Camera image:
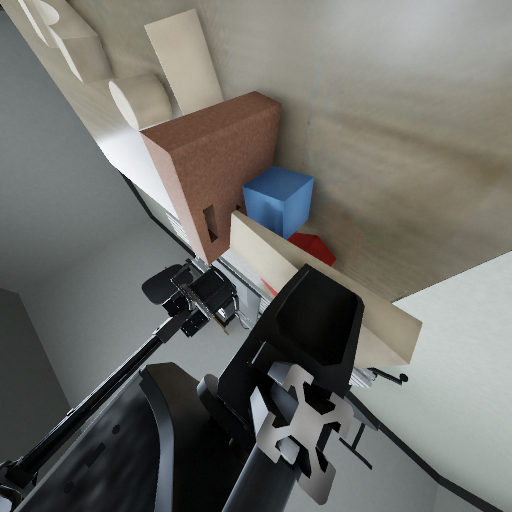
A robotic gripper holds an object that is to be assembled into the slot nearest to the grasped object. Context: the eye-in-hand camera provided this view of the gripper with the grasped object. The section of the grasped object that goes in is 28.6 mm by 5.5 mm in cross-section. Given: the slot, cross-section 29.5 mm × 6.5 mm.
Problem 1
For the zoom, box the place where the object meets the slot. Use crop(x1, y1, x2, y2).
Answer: crop(170, 120, 440, 390)
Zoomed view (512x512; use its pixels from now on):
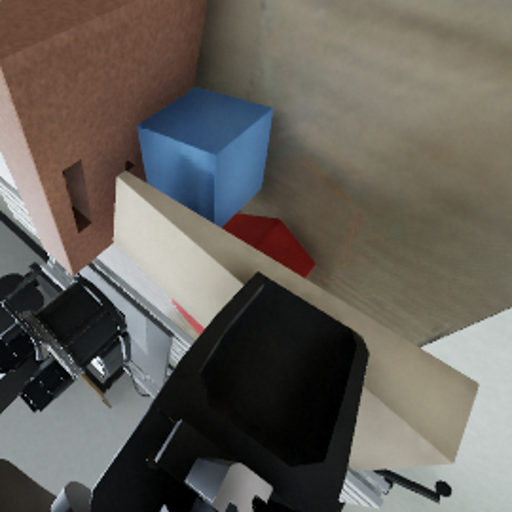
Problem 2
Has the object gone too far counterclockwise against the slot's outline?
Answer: No
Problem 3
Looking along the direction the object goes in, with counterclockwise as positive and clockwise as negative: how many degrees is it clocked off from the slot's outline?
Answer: -6.9°
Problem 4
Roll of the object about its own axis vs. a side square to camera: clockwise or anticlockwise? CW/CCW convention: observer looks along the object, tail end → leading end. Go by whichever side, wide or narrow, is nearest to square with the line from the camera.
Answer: Clockwise
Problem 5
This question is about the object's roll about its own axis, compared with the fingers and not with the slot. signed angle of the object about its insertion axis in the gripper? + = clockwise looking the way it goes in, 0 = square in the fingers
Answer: +7.7°
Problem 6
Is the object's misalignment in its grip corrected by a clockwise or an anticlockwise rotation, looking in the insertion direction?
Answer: Anticlockwise
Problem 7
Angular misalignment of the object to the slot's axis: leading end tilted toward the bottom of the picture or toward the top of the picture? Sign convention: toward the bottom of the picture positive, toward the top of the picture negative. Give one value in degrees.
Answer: 0.9
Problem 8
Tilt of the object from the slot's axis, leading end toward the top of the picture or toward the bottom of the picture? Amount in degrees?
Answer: Down, 0.9°
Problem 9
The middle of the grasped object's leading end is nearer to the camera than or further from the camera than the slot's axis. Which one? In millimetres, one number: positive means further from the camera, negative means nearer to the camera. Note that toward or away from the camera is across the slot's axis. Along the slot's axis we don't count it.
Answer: 1.5
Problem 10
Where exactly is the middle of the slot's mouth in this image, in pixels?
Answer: [79, 200]
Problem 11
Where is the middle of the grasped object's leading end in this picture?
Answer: [118, 209]
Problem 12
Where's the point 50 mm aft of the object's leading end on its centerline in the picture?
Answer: [256, 315]
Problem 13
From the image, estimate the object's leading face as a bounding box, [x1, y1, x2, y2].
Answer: [112, 169, 125, 241]
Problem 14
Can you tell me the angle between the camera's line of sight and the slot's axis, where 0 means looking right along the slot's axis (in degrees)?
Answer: 56.8°
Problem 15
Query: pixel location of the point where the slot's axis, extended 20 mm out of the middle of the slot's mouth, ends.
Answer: [126, 238]
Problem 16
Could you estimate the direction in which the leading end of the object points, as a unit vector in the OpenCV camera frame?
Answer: [-0.76, -0.60, 0.27]
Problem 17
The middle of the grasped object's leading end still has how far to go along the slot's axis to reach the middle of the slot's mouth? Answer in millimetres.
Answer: 11.3 mm
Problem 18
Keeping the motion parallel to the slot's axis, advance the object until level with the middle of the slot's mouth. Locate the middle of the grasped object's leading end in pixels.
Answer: [92, 188]
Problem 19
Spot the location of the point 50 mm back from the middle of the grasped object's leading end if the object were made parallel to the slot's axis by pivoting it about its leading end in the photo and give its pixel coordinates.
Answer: [254, 318]
